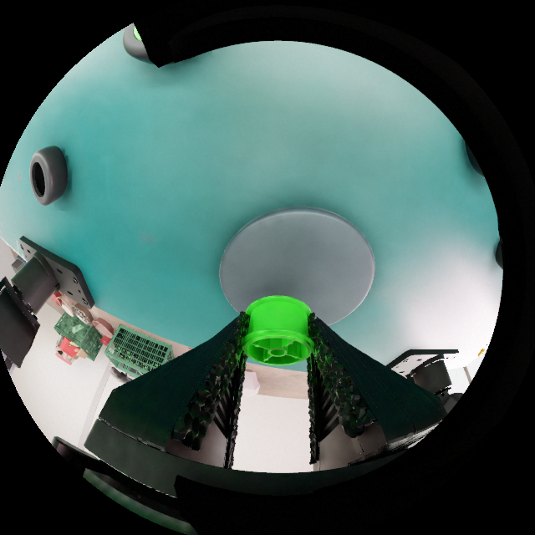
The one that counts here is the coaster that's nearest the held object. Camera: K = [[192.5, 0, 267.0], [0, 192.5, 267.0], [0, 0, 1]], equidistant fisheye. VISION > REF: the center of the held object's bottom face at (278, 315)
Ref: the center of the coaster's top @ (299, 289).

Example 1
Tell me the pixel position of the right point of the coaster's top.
(358, 286)
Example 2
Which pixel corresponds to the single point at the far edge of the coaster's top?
(298, 326)
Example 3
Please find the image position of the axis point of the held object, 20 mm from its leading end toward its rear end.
(277, 349)
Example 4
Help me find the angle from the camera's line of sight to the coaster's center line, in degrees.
44°
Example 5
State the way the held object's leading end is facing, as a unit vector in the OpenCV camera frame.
[0.07, -0.62, 0.78]
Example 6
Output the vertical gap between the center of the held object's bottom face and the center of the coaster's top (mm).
24.4 mm
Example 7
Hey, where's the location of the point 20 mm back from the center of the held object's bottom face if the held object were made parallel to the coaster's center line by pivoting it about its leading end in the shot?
(277, 349)
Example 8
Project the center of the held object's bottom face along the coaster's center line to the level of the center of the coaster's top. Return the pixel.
(279, 284)
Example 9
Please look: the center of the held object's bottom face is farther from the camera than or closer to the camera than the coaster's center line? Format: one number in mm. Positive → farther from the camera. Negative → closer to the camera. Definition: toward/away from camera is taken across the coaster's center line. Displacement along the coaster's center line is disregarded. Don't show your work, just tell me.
-5.0
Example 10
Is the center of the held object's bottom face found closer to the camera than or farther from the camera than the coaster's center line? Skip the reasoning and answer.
Closer
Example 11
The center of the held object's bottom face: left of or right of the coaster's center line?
Left
